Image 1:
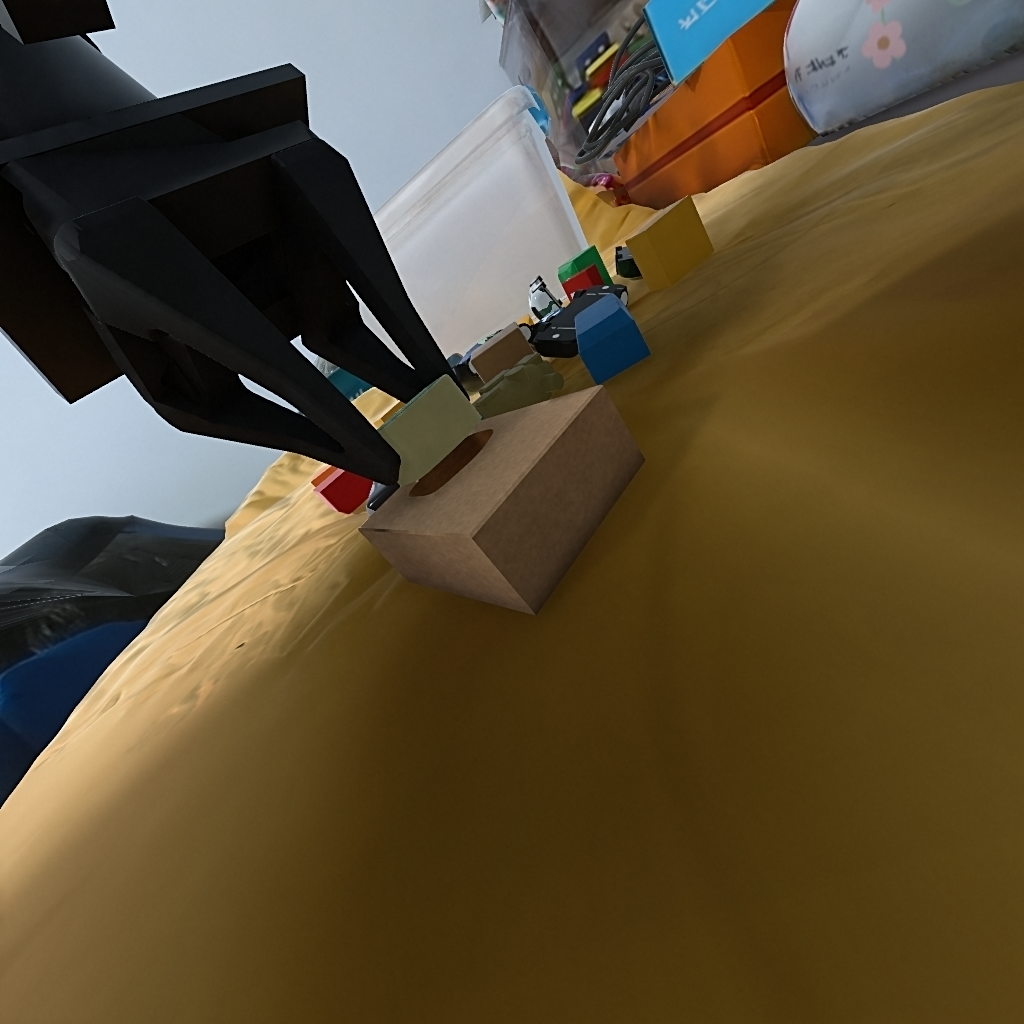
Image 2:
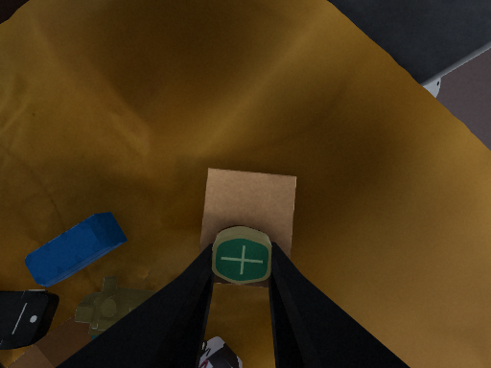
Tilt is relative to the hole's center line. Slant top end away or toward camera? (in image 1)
toward
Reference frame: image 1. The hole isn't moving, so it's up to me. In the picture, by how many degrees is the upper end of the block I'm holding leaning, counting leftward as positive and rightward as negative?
2°
